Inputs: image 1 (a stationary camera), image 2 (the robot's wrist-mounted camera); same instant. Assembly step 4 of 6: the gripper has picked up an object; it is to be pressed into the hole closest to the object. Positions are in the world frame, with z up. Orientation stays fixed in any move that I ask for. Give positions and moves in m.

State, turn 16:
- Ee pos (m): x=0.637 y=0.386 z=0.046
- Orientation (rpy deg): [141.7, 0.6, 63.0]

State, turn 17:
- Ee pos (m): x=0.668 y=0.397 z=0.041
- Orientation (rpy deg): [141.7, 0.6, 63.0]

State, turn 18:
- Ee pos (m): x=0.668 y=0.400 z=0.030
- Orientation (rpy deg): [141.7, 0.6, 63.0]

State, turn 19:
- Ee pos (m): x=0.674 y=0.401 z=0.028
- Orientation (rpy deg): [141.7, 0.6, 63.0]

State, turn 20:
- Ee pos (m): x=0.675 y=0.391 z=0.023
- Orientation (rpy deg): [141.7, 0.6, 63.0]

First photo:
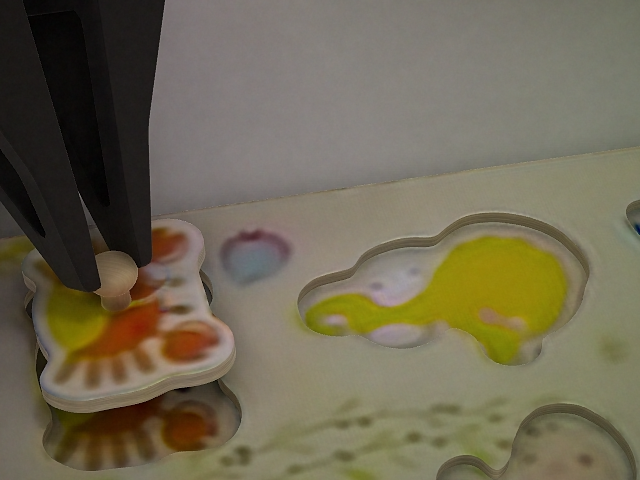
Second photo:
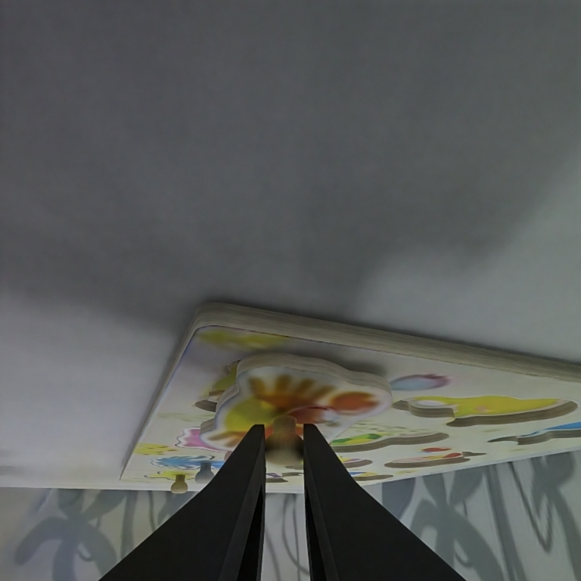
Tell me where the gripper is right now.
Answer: x=0.675 y=0.391 z=0.023
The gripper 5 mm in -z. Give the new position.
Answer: x=0.675 y=0.391 z=0.018
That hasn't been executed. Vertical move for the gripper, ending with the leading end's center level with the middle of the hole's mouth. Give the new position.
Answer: x=0.675 y=0.391 z=0.016
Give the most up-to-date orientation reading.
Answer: [141.7, 0.6, 63.0]
